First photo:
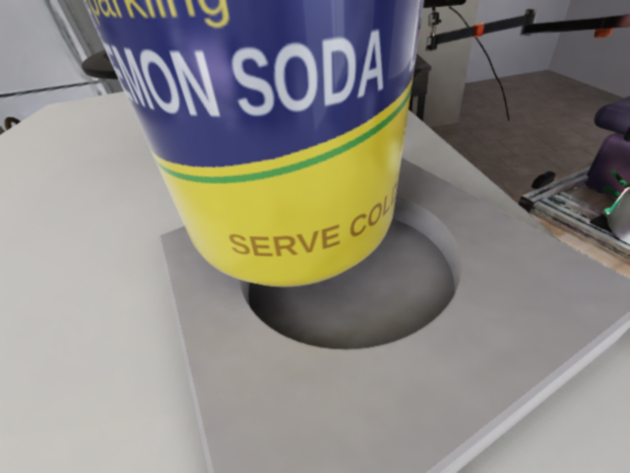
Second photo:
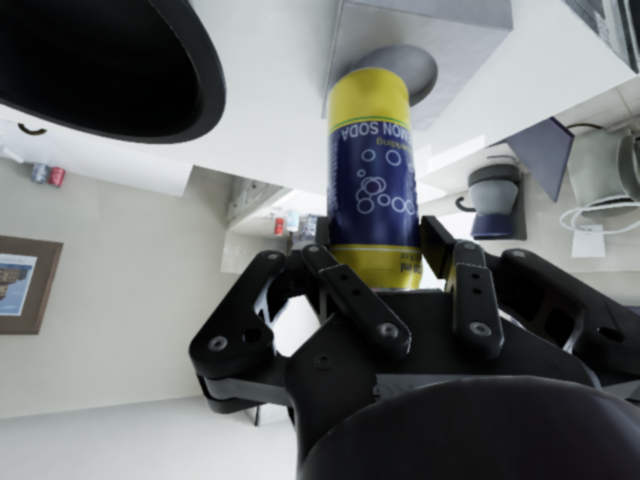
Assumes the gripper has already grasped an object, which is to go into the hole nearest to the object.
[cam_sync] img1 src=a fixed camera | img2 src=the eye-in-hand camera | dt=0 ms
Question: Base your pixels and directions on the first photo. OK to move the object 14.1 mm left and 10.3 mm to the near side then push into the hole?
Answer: Not yet. That move goes the wrong way. Tilt the object's rear end 3.7° left, pivoting on its leading end. Shift the object 14.1 mm right and 10.3 mm to the near side. Then slide it straight in.
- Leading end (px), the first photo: x=293, y=224
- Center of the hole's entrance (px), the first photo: x=344, y=249
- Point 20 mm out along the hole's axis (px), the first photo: x=340, y=192
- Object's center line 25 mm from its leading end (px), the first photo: x=283, y=149
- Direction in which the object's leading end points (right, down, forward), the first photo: [0.06, 0.74, 0.68]
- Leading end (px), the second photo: x=366, y=95
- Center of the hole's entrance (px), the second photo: x=390, y=84
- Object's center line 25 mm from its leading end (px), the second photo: x=367, y=124
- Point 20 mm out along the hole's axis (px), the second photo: x=389, y=108
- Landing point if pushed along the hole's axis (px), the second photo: x=366, y=90
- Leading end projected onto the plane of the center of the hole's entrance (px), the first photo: x=296, y=234
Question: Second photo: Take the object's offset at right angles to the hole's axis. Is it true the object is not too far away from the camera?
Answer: No
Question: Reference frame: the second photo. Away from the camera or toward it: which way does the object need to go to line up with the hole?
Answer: toward
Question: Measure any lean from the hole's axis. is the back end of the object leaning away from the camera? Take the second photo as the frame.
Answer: no
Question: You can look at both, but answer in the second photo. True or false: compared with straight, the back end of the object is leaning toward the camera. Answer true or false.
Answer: true
